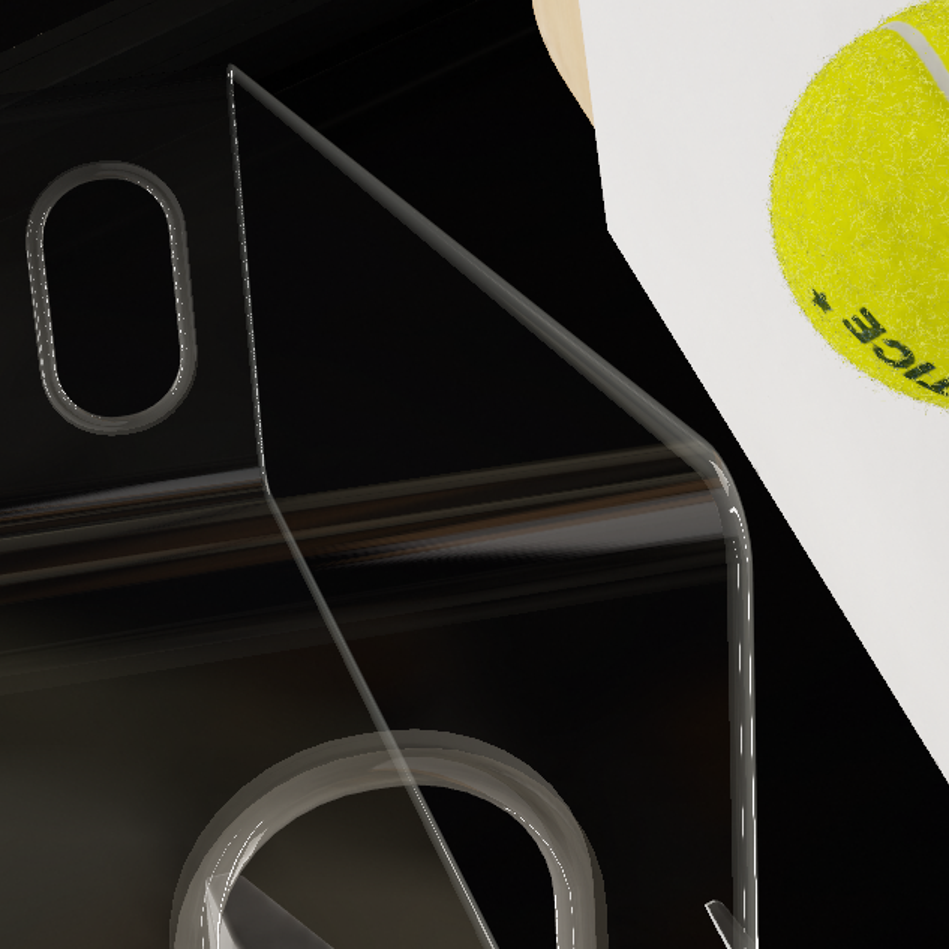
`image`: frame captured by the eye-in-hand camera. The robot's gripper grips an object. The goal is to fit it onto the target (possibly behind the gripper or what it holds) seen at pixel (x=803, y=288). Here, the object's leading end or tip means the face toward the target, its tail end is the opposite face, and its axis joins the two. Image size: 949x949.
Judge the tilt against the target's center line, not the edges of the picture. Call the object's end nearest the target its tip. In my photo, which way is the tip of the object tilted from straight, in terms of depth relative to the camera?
Away from the camera

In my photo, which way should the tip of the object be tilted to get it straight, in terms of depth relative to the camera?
Toward the camera

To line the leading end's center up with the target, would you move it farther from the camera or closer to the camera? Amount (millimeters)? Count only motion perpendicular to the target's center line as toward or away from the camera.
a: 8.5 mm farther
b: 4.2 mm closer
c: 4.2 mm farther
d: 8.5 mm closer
a

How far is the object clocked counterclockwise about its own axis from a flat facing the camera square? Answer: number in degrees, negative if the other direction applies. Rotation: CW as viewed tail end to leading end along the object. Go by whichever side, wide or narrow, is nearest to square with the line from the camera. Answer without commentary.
-22

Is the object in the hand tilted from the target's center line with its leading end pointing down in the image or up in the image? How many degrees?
Down, 16 deg

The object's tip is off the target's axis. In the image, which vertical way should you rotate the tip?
Up

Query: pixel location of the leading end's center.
(388, 483)

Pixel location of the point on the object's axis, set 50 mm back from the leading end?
(54, 532)

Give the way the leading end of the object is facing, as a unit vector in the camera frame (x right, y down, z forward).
[0.98, -0.12, 0.17]

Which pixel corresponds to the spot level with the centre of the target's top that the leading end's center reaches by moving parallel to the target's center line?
(816, 282)

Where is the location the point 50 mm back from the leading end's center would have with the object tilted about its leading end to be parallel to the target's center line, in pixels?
(85, 626)

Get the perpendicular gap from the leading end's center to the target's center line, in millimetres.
8.5 mm
